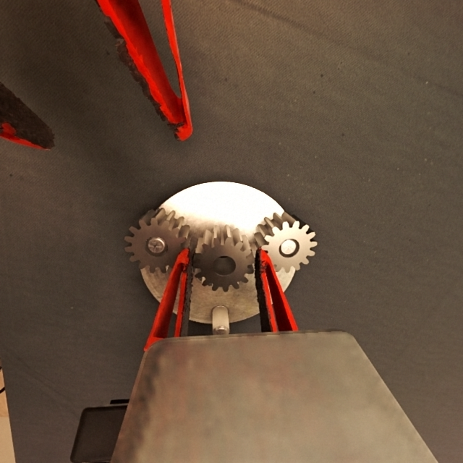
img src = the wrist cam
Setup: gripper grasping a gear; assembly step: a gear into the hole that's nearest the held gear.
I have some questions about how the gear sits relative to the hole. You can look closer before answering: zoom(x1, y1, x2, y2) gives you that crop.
zoom(130, 150, 310, 330)
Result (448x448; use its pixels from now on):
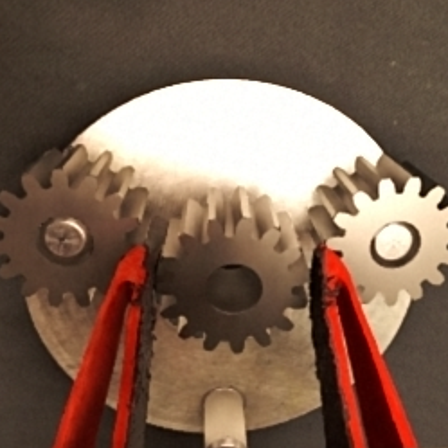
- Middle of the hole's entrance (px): (226, 281)
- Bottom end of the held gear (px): (230, 247)
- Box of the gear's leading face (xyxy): [162, 184, 296, 305]
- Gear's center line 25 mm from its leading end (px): (233, 288)
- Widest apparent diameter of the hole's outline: 145 px
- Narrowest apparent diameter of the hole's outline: 127 px
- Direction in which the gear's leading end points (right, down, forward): [-0.07, -0.36, 0.93]
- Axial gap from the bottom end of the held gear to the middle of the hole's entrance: 11.0 mm
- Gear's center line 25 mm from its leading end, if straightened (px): (235, 288)
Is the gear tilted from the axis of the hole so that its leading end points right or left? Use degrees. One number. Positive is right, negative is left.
1
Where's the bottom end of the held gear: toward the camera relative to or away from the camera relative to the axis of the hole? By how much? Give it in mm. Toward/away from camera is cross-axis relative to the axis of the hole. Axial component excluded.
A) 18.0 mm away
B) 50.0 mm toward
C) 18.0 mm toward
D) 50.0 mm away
C
